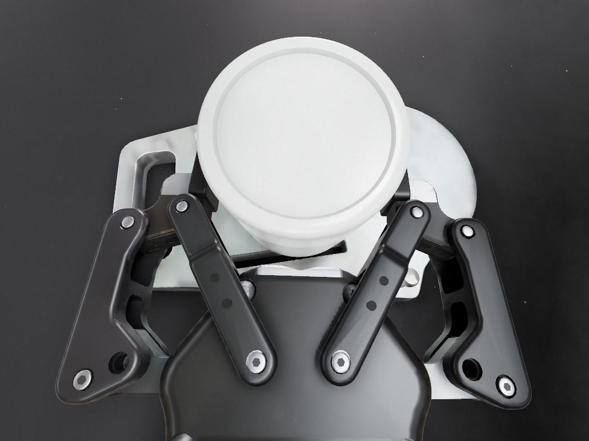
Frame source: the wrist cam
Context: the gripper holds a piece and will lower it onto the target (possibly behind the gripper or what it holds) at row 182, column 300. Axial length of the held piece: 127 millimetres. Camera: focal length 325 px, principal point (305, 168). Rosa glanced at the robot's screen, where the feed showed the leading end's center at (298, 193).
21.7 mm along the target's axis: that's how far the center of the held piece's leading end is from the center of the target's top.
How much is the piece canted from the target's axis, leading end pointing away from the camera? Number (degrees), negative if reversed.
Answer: +13

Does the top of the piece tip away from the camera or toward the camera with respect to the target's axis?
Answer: Toward

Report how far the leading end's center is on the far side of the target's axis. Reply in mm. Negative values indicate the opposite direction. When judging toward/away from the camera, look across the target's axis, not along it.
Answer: -18.5

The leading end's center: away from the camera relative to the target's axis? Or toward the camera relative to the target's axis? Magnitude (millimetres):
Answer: Toward, 18.5 mm

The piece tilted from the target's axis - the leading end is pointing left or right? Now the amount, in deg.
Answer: Left, 1°

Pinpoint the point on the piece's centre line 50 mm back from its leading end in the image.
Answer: (300, 178)

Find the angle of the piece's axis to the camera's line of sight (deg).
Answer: 10°

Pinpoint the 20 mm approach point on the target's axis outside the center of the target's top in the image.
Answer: (300, 171)

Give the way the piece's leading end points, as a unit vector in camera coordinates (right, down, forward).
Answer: [-0.04, 0.24, 0.97]

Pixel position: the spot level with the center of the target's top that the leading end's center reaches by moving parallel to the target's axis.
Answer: (298, 204)

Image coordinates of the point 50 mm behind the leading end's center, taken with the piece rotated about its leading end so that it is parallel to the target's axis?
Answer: (299, 159)

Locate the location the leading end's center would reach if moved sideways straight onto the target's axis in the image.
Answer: (300, 169)
